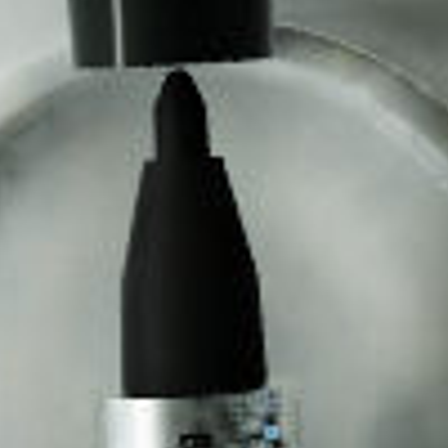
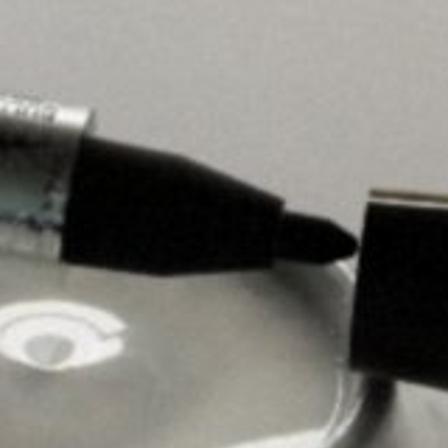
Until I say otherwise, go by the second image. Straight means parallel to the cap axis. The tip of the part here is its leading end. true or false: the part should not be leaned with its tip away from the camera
true
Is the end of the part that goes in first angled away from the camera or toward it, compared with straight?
away
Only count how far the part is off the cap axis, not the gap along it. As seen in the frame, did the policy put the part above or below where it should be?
Above
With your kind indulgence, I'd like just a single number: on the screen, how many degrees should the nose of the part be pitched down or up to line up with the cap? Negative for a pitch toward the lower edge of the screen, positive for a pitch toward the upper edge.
+3°
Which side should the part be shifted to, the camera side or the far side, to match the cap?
The far side, 2 mm.
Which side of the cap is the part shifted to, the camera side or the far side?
The camera side, 2 mm.
